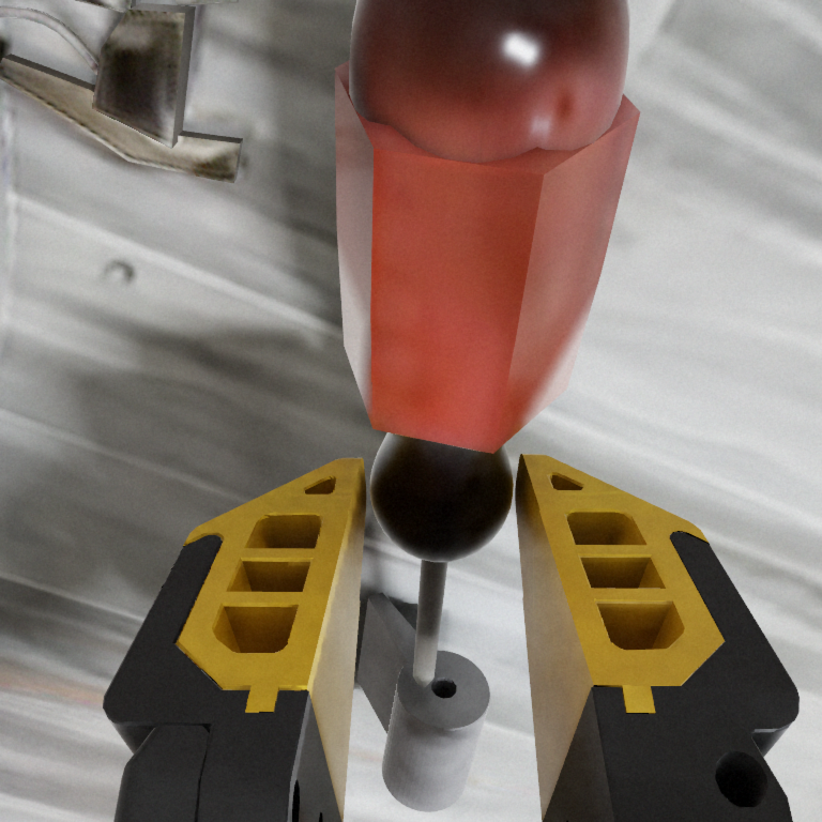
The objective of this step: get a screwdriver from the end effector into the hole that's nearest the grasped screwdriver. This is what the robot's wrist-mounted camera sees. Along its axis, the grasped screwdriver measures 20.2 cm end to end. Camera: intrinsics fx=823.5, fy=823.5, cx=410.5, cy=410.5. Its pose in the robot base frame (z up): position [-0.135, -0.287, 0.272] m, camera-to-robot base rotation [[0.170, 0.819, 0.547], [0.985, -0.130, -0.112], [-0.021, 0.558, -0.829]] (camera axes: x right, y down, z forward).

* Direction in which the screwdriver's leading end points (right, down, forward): [-0.04, 0.66, 0.75]
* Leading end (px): x=422, y=682
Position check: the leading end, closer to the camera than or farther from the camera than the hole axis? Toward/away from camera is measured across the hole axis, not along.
Closer
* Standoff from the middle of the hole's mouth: 2.9 mm
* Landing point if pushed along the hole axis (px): x=421, y=688
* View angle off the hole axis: 38°
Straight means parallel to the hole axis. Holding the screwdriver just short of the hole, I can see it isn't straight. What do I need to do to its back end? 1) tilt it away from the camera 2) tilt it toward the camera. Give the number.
1
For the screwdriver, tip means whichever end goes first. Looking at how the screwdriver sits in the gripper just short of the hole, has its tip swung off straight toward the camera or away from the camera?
Its tip has swung 16° away from the camera.
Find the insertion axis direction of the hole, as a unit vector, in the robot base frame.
[0.96, -0.29, 0.00]
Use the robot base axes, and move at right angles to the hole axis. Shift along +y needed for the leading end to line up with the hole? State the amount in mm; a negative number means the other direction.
+6.5
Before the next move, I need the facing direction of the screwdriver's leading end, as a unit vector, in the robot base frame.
[0.94, -0.21, -0.26]
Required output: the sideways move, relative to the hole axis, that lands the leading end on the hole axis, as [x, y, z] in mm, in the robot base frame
[2.0, 6.5, -1.2]
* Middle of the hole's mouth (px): x=444, y=687
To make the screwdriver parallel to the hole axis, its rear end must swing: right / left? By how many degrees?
Right, 2°
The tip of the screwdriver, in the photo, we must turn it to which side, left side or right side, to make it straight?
left
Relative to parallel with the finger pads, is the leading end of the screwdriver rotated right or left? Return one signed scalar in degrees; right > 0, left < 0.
-3
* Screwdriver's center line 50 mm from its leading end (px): x=432, y=600
